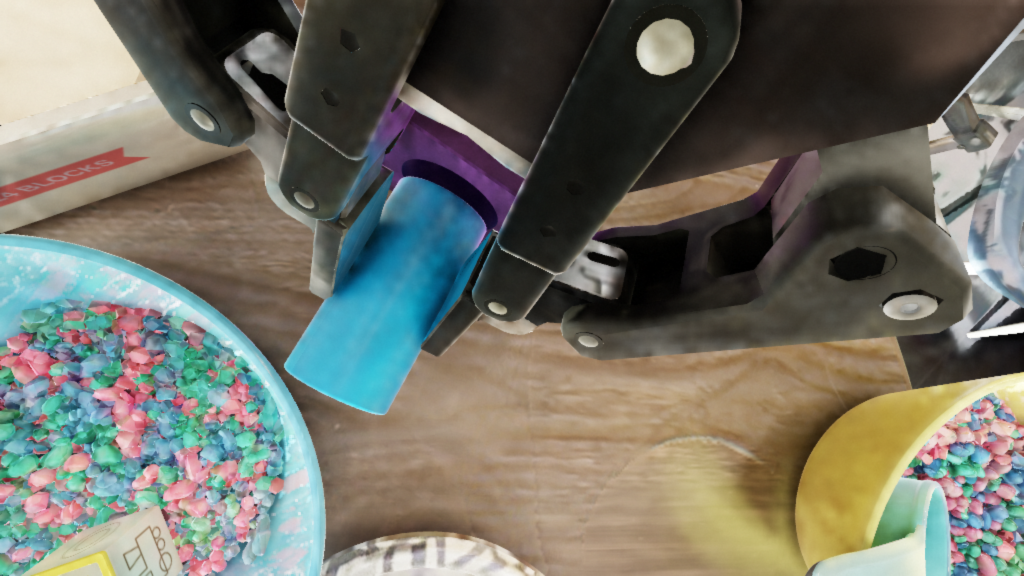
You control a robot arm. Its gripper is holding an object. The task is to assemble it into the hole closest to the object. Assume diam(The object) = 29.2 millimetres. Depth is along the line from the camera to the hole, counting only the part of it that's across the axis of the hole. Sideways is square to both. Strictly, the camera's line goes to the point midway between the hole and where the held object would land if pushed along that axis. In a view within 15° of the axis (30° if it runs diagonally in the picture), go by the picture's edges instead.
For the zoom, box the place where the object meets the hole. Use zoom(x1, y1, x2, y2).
zoom(200, 90, 580, 470)
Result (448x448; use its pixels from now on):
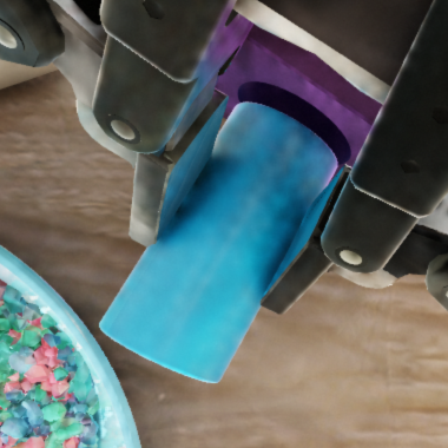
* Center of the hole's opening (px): (294,126)
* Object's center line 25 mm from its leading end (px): (237,222)
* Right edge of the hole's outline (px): (347,161)
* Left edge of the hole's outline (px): (237,90)
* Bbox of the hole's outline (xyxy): [237, 81, 350, 164]
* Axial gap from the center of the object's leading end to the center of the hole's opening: 2.4 mm
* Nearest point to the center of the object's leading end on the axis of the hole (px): (289,134)
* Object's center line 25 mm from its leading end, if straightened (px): (236,220)
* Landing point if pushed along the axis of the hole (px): (292,130)
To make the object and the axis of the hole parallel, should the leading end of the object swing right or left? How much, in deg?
1° right
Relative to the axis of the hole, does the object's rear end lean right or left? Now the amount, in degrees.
1° right
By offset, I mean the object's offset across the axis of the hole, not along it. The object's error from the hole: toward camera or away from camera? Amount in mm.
Away from camera, 2.9 mm.
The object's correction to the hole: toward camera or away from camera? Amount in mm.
Toward camera, 2.9 mm.
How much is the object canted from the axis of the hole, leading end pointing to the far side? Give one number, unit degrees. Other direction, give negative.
-3
